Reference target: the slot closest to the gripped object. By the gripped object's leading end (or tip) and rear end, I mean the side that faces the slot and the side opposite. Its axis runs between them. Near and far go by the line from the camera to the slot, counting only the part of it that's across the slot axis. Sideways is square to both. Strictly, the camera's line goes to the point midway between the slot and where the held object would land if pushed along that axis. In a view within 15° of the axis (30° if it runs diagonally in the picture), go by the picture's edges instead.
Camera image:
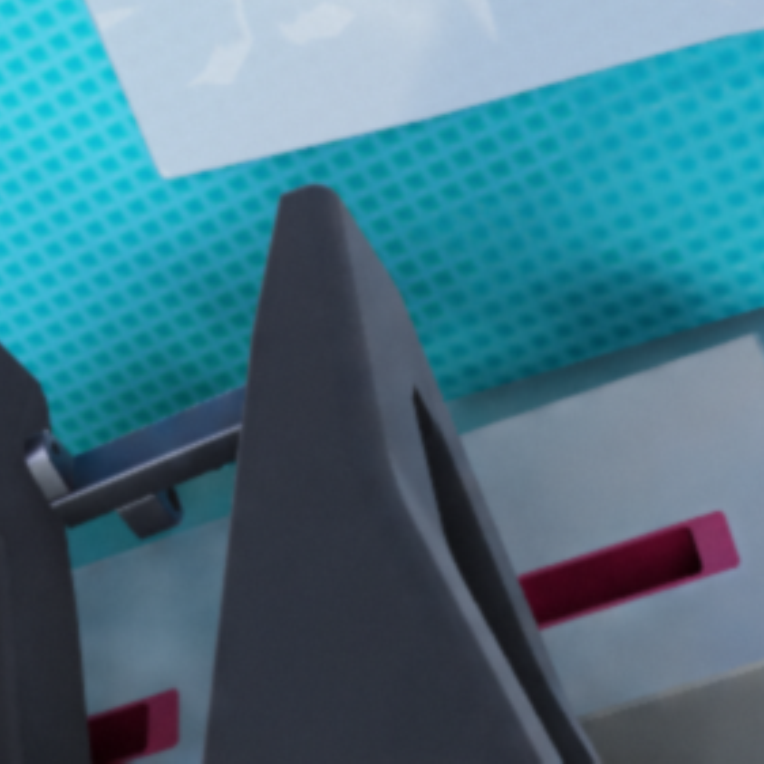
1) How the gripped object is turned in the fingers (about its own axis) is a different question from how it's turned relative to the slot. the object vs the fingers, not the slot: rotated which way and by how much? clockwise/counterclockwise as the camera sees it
counterclockwise, 7.4°
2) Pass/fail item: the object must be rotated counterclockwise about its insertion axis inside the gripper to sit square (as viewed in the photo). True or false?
False
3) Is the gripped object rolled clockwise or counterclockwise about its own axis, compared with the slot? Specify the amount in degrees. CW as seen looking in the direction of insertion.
2.8 deg counterclockwise
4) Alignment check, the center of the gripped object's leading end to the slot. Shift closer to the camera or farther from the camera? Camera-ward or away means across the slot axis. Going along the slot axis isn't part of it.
closer
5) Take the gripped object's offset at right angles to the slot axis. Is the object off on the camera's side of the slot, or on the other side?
the other side
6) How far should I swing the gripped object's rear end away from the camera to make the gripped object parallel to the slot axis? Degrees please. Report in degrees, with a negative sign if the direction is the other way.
-0.4
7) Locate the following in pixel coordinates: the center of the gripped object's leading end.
(256,485)
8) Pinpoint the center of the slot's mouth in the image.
(536,599)
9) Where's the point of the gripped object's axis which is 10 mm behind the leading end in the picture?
(197,404)
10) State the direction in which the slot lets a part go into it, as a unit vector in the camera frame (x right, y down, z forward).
[0.40, 0.71, 0.58]
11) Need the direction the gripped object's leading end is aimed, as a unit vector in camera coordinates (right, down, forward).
[0.41, 0.71, 0.57]
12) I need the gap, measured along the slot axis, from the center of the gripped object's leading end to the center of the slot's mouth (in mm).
21.8
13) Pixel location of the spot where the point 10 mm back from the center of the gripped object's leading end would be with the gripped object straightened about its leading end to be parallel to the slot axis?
(199,403)
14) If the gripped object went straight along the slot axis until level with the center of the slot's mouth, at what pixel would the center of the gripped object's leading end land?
(363,640)
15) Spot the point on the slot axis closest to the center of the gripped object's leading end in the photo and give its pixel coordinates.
(443,435)
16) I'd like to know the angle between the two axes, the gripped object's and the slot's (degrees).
0.9
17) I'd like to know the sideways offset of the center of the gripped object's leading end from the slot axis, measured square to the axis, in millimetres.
15.4
